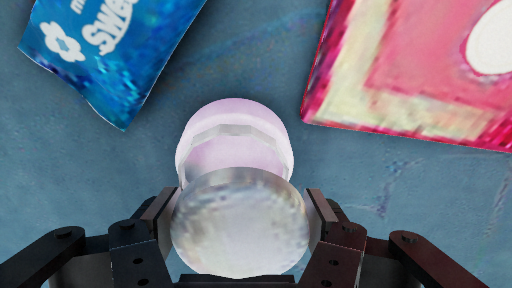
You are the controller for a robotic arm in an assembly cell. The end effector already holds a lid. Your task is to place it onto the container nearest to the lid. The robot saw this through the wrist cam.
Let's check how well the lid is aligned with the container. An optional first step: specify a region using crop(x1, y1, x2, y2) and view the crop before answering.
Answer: crop(170, 88, 370, 288)
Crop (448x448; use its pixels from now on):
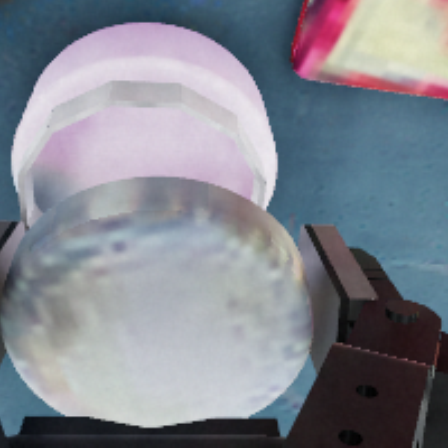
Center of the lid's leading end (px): [159, 299]
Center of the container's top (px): [141, 205]
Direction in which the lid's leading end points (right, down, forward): [-0.02, -0.50, 0.87]
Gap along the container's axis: 18.6 mm
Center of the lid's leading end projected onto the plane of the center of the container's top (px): [160, 236]
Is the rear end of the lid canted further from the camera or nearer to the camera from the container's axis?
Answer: Nearer
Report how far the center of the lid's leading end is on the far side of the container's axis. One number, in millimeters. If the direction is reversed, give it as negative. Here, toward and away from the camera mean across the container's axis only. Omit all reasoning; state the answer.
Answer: 8.7
